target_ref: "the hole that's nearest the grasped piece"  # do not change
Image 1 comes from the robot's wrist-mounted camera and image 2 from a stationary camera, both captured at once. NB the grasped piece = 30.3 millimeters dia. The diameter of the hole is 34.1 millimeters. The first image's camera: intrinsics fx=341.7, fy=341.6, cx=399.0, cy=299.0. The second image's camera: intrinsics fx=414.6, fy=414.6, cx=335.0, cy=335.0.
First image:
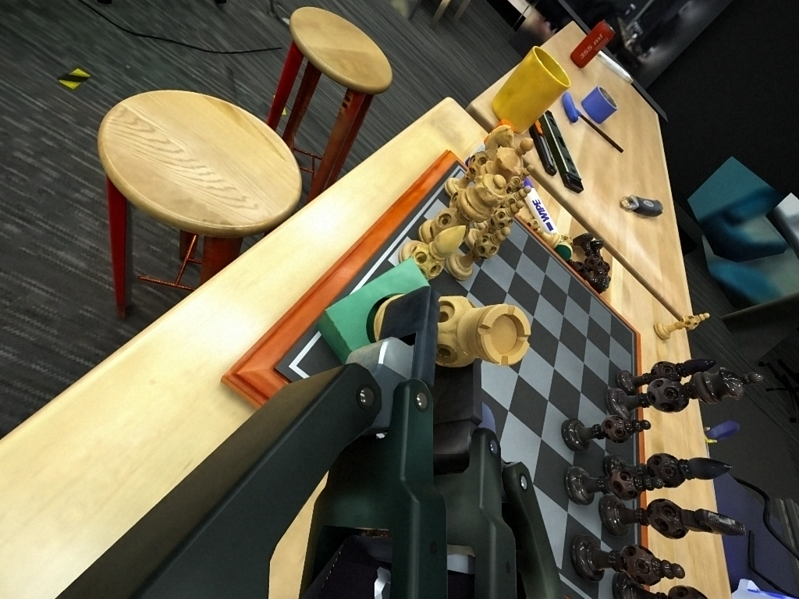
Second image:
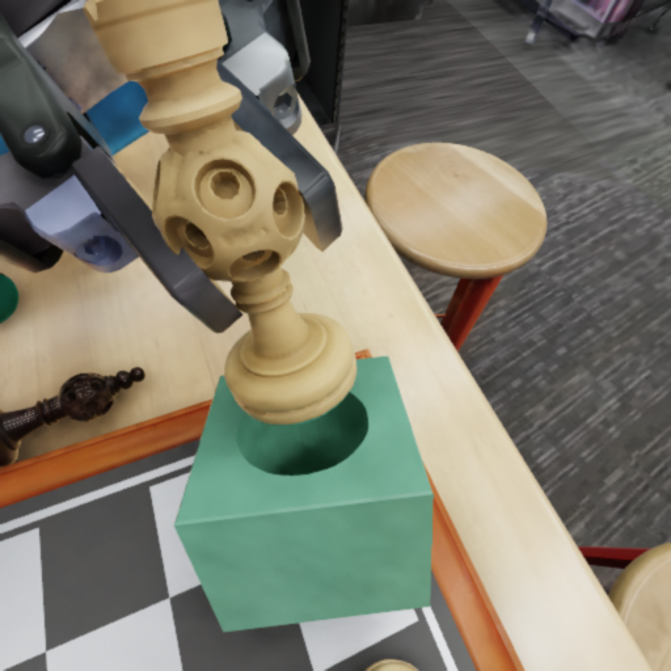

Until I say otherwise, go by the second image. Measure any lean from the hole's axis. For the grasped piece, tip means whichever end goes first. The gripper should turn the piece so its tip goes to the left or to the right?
So the tip goes to the left.
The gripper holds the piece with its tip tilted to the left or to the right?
The tip is tilted to the right.
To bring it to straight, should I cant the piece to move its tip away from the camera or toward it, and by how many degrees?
Tip toward the camera, 9°
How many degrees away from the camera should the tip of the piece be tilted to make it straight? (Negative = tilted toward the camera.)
-9°
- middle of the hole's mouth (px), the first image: (399, 326)
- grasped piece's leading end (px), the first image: (402, 326)
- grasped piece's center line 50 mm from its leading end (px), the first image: (459, 329)
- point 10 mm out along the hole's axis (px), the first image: (402, 326)
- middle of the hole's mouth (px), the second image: (302, 423)
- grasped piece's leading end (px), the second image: (297, 378)
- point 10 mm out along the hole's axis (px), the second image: (297, 392)
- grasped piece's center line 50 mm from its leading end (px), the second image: (220, 174)
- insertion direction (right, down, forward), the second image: [0.10, 0.86, 0.50]
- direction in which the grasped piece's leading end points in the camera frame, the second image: [0.20, 0.75, 0.64]
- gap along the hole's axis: 0.0139 m
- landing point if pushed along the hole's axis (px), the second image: (305, 421)
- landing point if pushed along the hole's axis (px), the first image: (397, 325)
